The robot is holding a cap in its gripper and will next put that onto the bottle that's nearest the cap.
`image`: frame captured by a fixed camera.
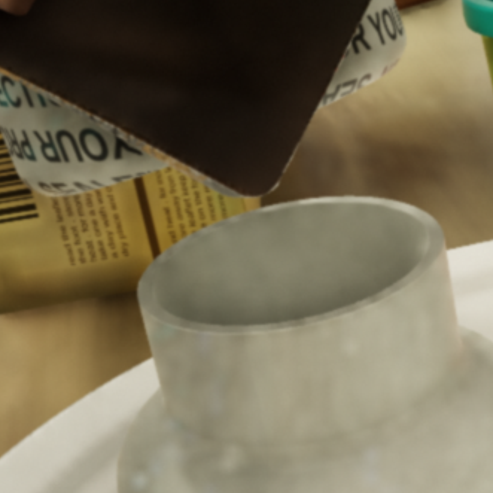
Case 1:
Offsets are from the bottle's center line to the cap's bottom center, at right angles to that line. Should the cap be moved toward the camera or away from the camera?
away from the camera
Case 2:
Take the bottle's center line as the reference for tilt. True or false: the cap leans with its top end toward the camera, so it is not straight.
False
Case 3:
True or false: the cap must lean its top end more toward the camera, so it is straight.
True
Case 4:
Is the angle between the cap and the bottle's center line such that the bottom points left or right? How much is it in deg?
9° right
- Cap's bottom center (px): (222, 127)
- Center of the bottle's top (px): (289, 257)
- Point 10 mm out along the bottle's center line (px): (270, 167)
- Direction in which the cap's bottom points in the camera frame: [0.34, 0.92, 0.19]
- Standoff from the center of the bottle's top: 15.5 mm
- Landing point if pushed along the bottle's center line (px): (253, 270)
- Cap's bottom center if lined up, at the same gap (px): (259, 115)
